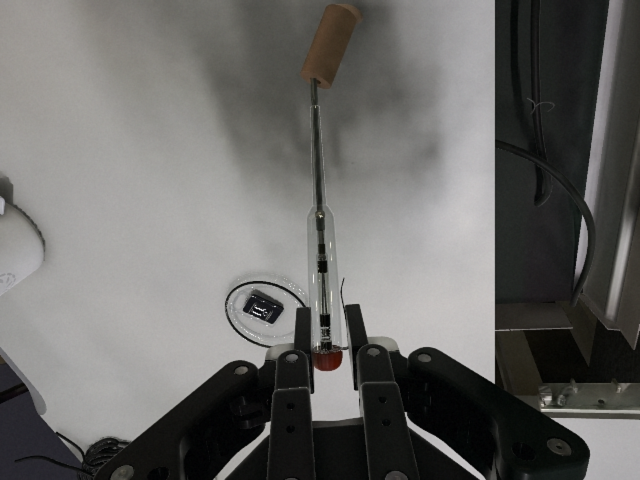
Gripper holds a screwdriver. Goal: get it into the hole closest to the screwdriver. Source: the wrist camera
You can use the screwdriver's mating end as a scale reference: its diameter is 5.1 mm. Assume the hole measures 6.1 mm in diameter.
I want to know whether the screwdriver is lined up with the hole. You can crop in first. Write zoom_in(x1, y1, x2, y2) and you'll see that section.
zoom_in(240, 50, 340, 150)
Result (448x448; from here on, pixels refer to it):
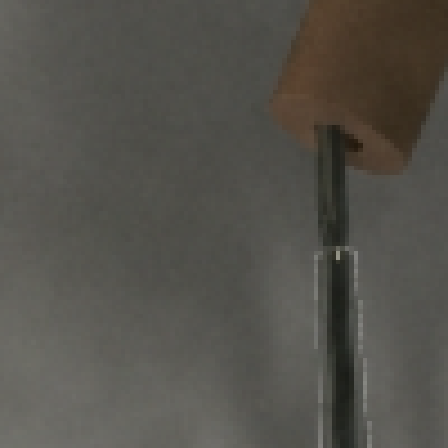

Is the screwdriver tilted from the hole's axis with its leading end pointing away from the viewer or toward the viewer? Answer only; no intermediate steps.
Away

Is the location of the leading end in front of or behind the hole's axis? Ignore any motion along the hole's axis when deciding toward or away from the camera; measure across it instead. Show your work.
Leading end at (329, 126), hole at (337, 137)
Gap along the axis ≈ 2.0 mm
Pushed straight in, it lands at (336, 108)
Its miss has a component of 25.7 px toward the viewer
Scale that way ≈ 3.0 px/mm
Offset = 25.7 / 3.0 = 8.6 mm
=> In front

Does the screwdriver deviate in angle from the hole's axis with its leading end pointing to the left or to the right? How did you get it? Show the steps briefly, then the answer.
Leading end at (329, 126)
20 mm back along its center line: (338, 314)
If it were straight, that would be at (259, 302)
The difference has a component of 77.4 px to the right
At about 9.42 px/mm, that's 77.4 / 9.42 = 8.2 mm
Its rear end leans asin(8.2 / 20) = 24° that way, so its leading end points to the left
=> Left
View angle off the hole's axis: 72°
